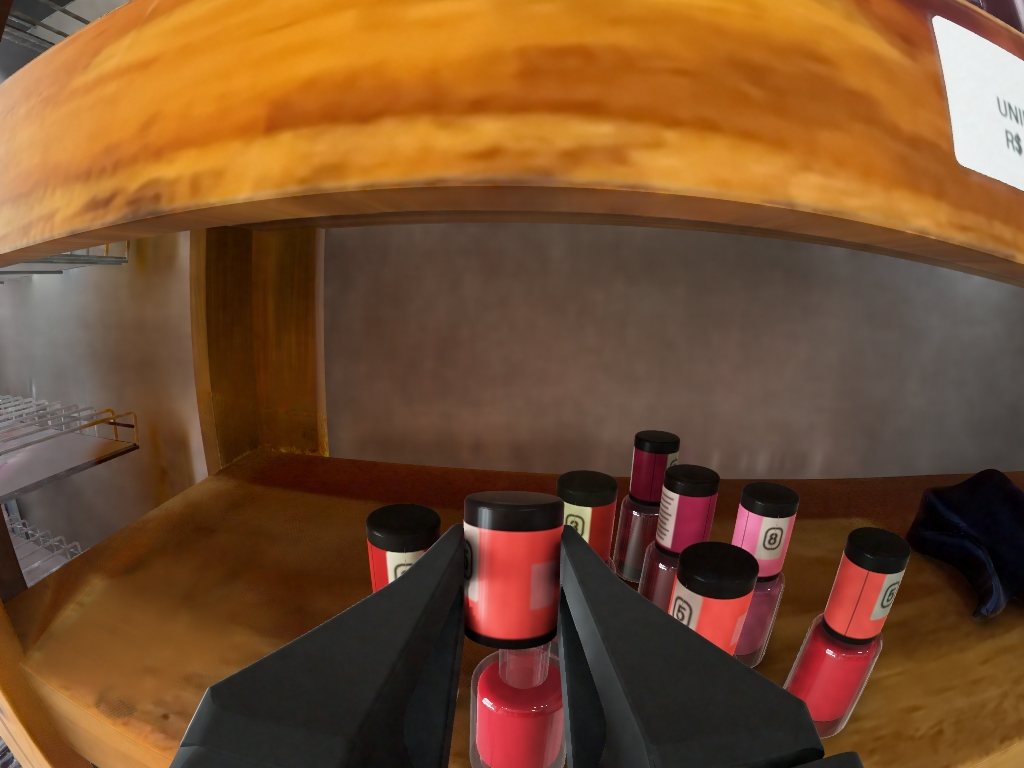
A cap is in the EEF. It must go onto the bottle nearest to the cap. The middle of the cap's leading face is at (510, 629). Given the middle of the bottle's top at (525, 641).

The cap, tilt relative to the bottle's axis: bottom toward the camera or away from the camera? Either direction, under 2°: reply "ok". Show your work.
If it were straight, the cap would be seen about 51° from end-on
It's seen about 66° from end-on
Its rear end leans 66 - 51 = 15° away from the camera, so its bottom points toward the camera
=> toward
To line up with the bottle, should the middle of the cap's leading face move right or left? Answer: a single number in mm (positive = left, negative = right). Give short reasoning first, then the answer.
Bottom at (510, 629), bottle at (525, 641)
Gap along the axis ≈ 10.2 mm
Pushed straight on, it lands at (508, 660)
Its miss has a component of 15.3 px left
Scale that way ≈ 4.05 px/mm
Offset = 15.3 / 4.05 = 3.8 mm
=> -3.8
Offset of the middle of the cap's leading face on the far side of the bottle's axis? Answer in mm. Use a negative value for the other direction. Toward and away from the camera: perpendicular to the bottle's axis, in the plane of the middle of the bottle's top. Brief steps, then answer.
Bottom at (510, 629), bottle at (525, 641)
Gap along the axis ≈ 10.2 mm
Pushed straight on, it lands at (508, 660)
Its miss has a component of 20.4 px toward the camera
Scale that way ≈ 2.56 px/mm
Offset = 20.4 / 2.56 = 8.0 mm
=> -8.0
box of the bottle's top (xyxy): [499, 625, 551, 657]
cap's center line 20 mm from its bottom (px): (512, 548)
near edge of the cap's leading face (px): (508, 649)
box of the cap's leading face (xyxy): [463, 612, 556, 649]
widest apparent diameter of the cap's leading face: 93 px
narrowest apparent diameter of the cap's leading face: 37 px
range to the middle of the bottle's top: 13.2 cm
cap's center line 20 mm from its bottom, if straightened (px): (513, 557)
